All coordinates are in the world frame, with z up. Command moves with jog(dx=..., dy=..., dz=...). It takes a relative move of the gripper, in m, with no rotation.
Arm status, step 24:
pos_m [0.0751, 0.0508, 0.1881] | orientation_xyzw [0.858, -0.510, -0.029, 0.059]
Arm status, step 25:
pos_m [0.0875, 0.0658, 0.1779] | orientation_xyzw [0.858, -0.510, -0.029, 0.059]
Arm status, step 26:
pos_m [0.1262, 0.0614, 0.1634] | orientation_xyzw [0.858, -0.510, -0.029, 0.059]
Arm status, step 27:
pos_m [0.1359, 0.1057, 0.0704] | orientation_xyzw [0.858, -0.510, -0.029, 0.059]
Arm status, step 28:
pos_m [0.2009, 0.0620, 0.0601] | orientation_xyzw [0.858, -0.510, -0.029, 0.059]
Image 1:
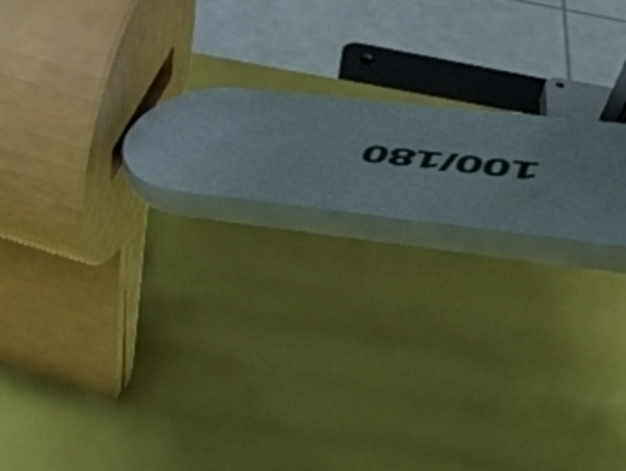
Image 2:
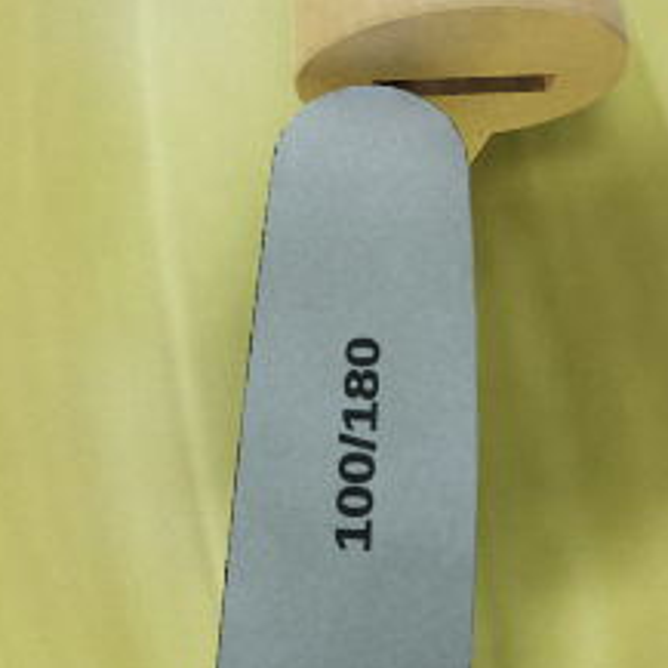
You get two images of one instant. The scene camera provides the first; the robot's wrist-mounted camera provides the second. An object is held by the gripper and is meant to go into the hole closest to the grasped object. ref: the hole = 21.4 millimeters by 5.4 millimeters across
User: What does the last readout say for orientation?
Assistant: [0.858, -0.510, -0.029, 0.059]

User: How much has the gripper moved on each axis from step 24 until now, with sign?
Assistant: [0.1258, 0.0112, -0.1280]
